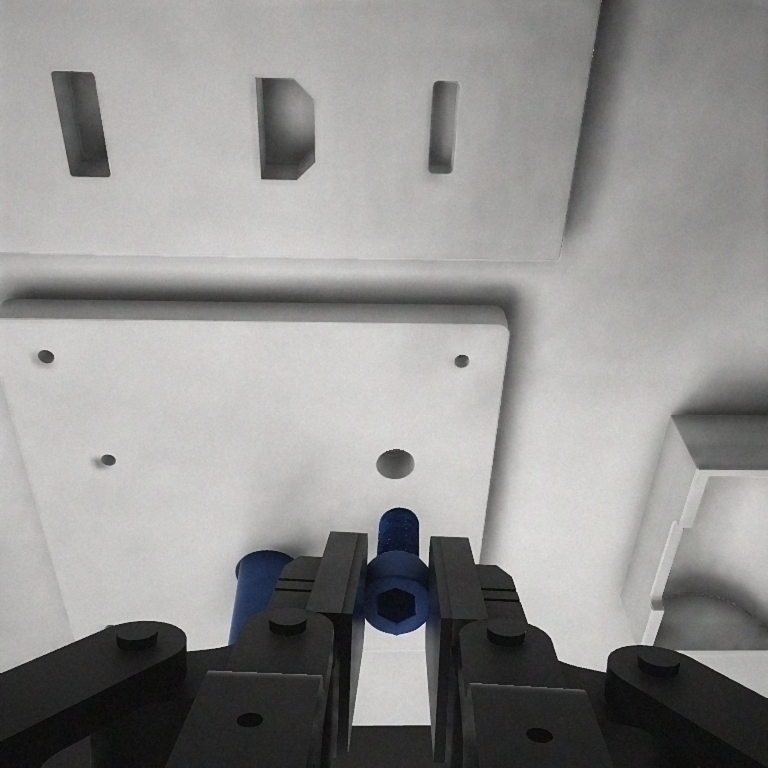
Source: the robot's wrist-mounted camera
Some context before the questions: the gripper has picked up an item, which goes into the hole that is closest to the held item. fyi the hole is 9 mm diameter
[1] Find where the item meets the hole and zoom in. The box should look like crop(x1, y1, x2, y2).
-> crop(210, 350, 620, 760)
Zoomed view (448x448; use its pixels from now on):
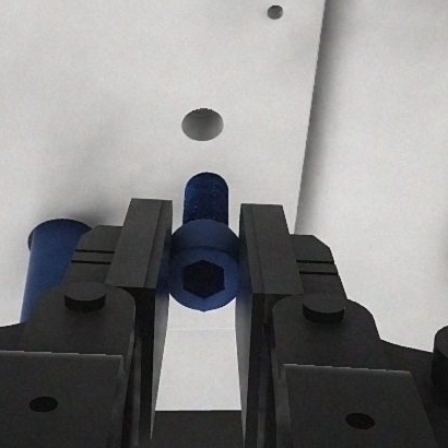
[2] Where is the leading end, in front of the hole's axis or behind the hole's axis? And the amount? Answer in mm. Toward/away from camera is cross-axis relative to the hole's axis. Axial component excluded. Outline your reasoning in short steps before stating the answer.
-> Leading end at (206, 189), hole at (202, 125)
Gap along the axis ≈ 26.7 mm
Pushed straight in, it lands at (202, 101)
Its miss has a component of 24.3 px toward the viewer
Scale that way ≈ 3.56 px/mm
Offset = 24.3 / 3.56 = 6.8 mm
Answer: in front, 6.8 mm
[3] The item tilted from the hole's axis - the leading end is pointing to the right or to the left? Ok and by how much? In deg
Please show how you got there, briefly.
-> Leading end at (206, 189)
20 mm back along its center line: (204, 249)
If it were straight, that would be at (211, 271)
The difference has a component of 5.3 px to the left
At about 5.82 px/mm, that's 5.3 / 5.82 = 0.9 mm
Its back end leans asin(0.9 / 20) = 3° that way, so its leading end points to the right
Answer: right, 3 degrees
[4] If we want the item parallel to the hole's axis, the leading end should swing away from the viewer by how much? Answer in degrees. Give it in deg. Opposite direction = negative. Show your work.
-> If it were straight, the item would be seen about 45° from end-on
It's seen about 31° from end-on
Its back end leans 45 - 31 = 14° toward the viewer, so its leading end points away from the viewer
Answer: -14
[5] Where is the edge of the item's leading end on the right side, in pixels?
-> (228, 188)
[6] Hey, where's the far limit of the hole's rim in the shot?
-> (203, 141)
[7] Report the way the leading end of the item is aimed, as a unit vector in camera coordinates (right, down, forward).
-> [0.04, -0.36, 0.93]
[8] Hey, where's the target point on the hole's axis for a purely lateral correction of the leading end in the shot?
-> (207, 214)
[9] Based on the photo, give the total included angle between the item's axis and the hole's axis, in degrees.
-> 14 degrees
